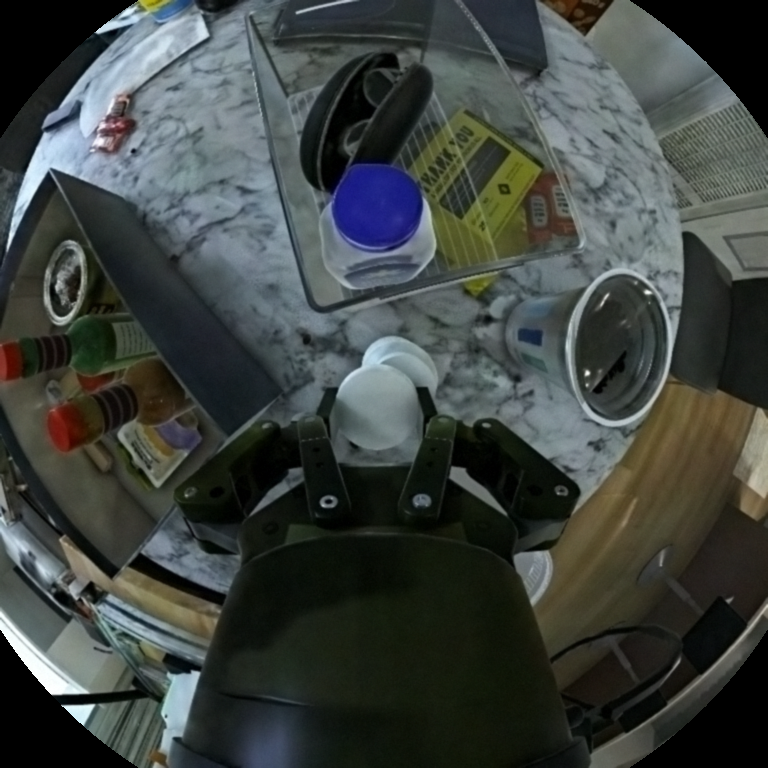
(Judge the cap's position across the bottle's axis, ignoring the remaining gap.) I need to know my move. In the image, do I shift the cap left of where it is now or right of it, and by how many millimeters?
Right of it, 14.7 mm
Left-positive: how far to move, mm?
-14.7 mm
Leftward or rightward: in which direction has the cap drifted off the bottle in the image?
Leftward
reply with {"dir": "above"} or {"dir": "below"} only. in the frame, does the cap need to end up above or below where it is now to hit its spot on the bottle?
{"dir": "above"}
